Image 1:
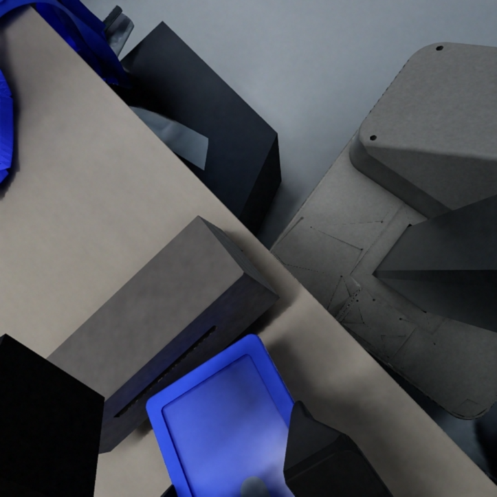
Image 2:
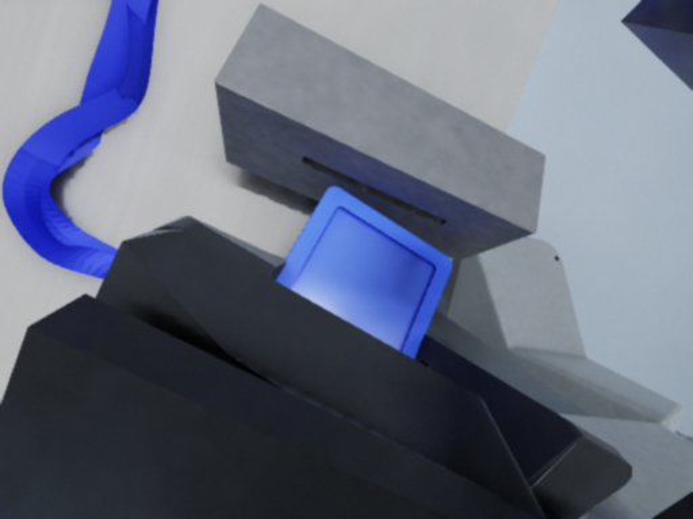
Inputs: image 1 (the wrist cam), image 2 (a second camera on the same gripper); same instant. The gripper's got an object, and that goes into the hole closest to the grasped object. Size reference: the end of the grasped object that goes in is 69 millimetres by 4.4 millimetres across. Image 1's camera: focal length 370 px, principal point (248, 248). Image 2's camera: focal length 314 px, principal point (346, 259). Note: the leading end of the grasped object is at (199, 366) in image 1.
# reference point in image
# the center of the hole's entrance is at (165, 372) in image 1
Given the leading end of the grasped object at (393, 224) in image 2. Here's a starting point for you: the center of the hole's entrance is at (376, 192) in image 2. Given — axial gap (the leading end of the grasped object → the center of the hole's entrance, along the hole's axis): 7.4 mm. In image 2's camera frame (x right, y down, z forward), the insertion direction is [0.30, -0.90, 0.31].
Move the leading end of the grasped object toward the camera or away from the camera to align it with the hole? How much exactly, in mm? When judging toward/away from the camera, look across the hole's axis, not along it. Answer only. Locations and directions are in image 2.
10 mm toward

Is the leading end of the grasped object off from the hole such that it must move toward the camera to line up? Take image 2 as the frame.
Yes

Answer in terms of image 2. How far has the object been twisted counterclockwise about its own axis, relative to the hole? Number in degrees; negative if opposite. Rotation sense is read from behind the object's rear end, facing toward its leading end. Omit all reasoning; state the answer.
-1
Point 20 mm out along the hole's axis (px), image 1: (184, 406)
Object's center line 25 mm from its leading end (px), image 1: (220, 414)
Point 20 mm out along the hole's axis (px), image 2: (364, 232)
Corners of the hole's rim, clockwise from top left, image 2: (303, 156), (447, 221), (440, 225), (301, 163)
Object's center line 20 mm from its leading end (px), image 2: (376, 260)
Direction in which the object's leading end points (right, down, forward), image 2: [0.44, -0.84, 0.30]
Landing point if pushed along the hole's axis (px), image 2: (397, 210)
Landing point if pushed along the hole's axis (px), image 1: (192, 355)

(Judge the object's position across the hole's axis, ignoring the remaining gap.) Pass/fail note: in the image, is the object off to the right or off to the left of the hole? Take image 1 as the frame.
Off to the right

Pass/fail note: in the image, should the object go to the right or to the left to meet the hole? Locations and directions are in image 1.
To the left
